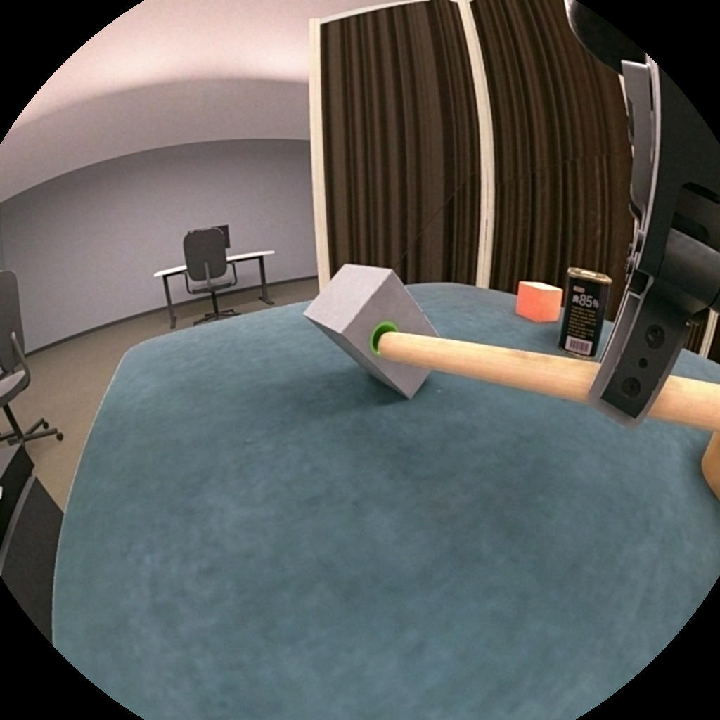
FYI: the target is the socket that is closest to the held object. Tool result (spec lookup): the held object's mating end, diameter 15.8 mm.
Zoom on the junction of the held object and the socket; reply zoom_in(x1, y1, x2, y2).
zoom_in(310, 270, 450, 410)
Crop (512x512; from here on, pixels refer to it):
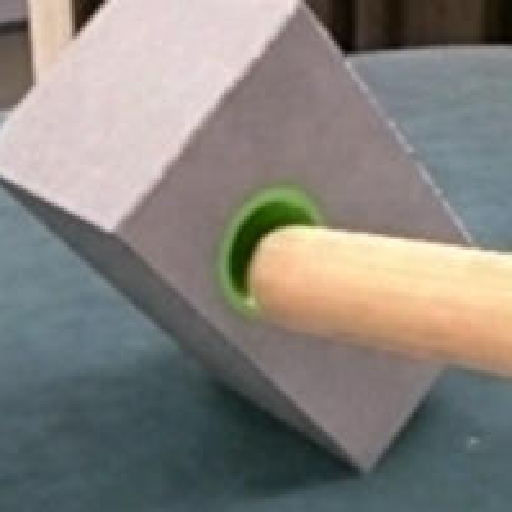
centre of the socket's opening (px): [274, 254]
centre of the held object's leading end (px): [274, 274]
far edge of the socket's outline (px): [311, 271]
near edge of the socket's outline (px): [234, 235]
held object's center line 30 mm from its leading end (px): [426, 298]
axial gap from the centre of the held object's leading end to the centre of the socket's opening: 6.8 mm
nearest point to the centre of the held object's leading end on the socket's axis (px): [300, 266]
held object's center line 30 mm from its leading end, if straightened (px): [409, 338]

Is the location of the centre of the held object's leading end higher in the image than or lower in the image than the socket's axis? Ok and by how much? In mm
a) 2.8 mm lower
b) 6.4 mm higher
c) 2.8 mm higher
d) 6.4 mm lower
a

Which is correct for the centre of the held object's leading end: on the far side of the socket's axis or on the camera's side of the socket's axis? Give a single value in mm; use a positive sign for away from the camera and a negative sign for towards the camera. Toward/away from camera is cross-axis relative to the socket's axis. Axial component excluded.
-4.3

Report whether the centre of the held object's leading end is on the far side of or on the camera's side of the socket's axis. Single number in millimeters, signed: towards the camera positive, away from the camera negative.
4.3

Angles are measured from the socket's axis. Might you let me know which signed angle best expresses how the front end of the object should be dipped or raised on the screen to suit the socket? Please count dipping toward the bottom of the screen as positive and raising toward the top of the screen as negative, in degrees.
-11°

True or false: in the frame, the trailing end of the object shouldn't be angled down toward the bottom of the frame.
False
